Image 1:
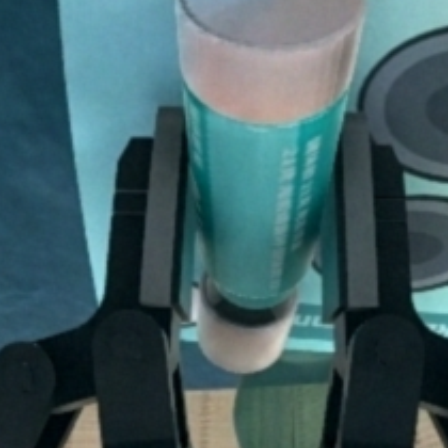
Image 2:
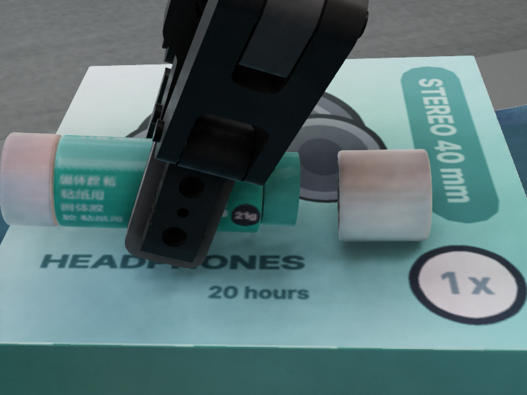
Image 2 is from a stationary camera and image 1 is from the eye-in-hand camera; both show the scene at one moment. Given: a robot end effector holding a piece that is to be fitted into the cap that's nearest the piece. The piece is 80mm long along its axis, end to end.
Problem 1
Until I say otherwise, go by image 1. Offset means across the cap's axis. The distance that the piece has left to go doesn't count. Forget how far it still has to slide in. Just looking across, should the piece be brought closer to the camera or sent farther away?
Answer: farther away
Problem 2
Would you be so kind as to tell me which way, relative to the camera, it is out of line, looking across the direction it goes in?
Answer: Toward the camera
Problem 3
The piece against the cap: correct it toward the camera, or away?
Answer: away
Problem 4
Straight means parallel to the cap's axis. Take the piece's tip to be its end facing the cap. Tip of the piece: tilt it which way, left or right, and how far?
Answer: 4° to the left
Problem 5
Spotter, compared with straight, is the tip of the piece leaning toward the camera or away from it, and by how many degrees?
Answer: Away from the camera, 8°
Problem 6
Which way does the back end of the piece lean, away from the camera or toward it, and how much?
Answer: Toward the camera, 8 degrees.
